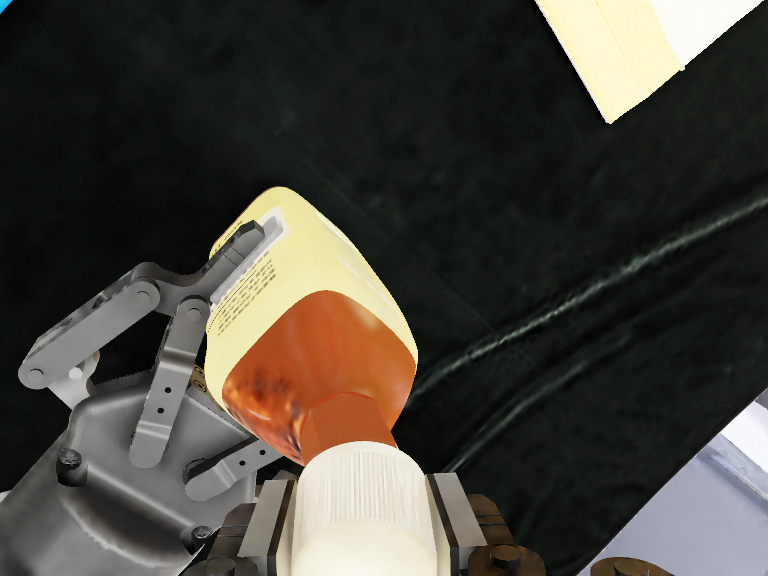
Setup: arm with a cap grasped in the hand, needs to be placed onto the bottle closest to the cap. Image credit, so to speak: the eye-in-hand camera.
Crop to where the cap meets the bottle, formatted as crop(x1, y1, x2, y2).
crop(230, 356, 450, 576)
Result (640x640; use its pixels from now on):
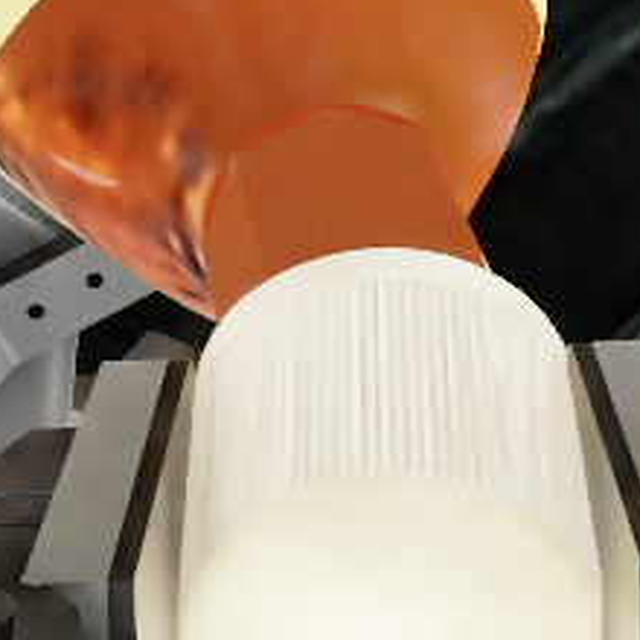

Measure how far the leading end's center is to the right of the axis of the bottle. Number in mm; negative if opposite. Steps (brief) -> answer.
Leading end at [387, 398], bottle at [378, 356]
Gap along the axis ≈ 6.2 mm
Pushed straight on, it lands at [371, 353]
Its miss has a component of 5.7 px to the left
Scale that way ≈ 12.07 px/mm
Offset = 5.7 / 12.07 = 0.5 mm
Answer: -0.5

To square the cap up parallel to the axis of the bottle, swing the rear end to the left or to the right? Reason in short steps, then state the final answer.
Leading end at [387, 398]
20 mm back along its center line: [393, 588]
If it were straight, that would be at [447, 568]
The difference has a component of 58.7 px to the left
At about 14.24 px/mm, that's 58.7 / 14.24 = 4.1 mm
Its rear end leans asin(4.1 / 20) = 12° that way, so its leading end points to the right
Answer: right

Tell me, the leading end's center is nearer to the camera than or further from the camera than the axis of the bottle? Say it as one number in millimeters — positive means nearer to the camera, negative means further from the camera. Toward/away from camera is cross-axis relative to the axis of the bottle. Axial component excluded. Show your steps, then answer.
Leading end at [387, 398], bottle at [378, 356]
Gap along the axis ≈ 6.2 mm
Pushed straight on, it lands at [371, 353]
Its miss has a component of 5.6 px nearer to the camera
Scale that way ≈ 9.87 px/mm
Offset = 5.6 / 9.87 = 0.6 mm
Answer: 0.6
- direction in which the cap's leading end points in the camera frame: [-0.05, -0.39, 0.92]
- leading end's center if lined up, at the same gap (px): [394, 401]
